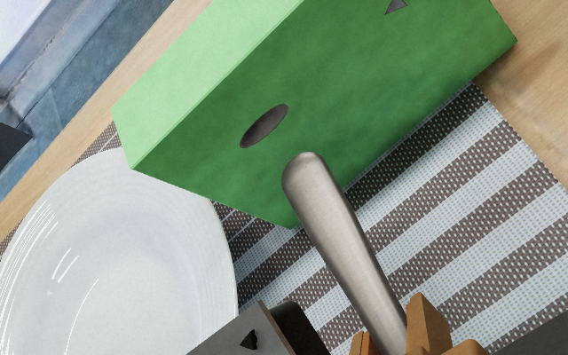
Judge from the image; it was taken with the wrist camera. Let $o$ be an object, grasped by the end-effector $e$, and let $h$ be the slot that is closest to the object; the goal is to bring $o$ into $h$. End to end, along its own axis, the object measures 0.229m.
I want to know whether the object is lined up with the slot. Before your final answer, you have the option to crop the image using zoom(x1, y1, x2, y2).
zoom(110, 45, 420, 355)
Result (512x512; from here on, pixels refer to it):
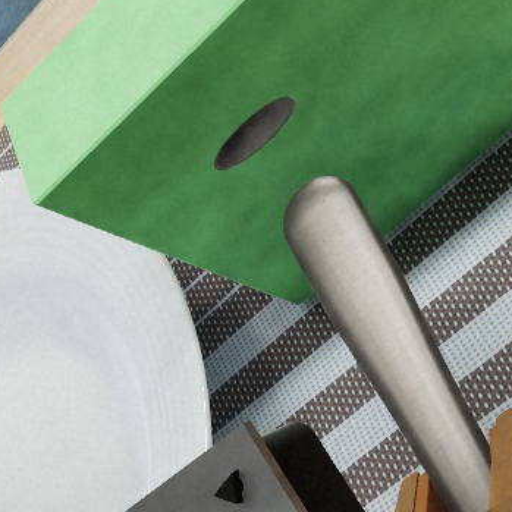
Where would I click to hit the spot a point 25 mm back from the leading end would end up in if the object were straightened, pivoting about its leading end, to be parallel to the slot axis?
[350, 272]
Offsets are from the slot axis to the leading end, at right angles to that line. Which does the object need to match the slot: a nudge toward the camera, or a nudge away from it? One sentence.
It needs a nudge toward the camera.
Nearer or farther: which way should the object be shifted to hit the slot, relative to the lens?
Nearer
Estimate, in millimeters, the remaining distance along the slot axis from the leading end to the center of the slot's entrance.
16.8 mm
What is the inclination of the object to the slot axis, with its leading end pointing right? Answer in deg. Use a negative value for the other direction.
0
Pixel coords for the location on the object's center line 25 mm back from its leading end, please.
[354, 278]
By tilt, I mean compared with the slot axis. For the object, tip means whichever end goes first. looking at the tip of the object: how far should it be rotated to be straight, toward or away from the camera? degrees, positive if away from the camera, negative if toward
+8°
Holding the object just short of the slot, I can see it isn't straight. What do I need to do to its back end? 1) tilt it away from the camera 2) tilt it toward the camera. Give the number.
2
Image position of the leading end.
[303, 186]
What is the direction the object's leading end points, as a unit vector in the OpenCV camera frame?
[-0.42, -0.79, 0.45]
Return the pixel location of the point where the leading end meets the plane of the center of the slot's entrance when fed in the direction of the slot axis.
[275, 134]
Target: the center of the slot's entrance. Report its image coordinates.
[253, 134]
